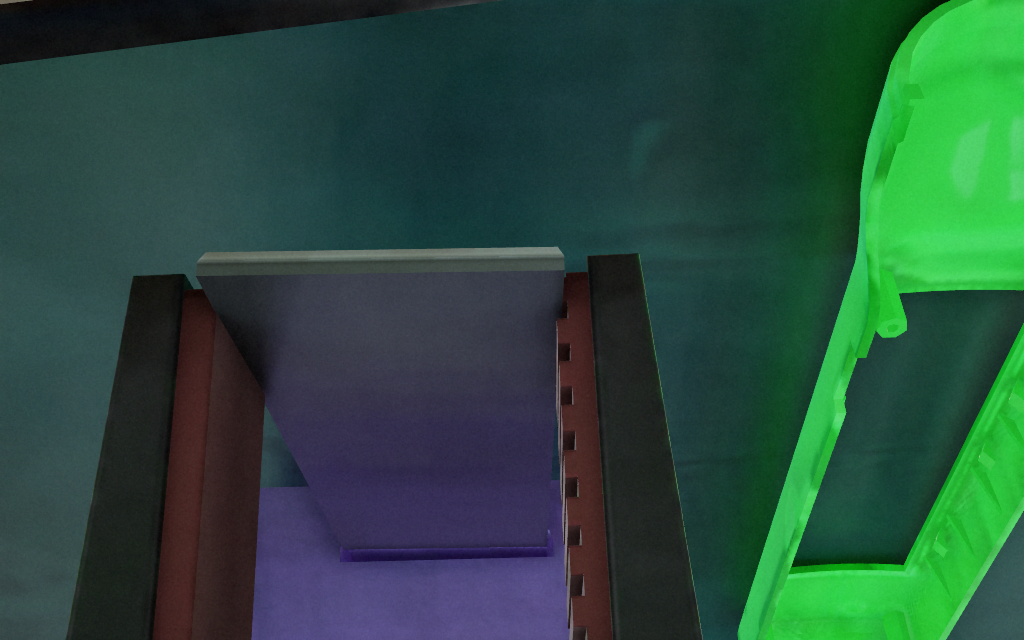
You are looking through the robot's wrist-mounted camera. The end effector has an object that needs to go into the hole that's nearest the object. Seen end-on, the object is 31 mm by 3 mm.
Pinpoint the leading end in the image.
(445, 538)
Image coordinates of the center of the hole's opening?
(447, 543)
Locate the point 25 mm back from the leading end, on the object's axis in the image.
(434, 491)
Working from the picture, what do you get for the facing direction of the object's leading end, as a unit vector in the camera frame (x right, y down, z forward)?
[0.01, 0.42, 0.91]
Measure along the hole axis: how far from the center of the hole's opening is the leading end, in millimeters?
3.0 mm
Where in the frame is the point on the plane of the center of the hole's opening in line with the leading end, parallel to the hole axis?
(445, 545)
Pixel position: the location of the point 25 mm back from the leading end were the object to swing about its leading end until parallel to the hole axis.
(438, 478)
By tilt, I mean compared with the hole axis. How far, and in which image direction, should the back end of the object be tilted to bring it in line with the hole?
2° to the right
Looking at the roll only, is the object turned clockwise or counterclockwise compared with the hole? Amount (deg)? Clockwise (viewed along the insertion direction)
1° clockwise
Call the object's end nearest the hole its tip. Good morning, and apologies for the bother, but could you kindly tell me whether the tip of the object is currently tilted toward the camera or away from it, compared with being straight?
Away
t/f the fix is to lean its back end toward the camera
false
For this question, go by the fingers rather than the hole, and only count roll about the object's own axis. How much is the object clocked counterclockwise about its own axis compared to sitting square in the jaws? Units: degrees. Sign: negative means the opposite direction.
-1
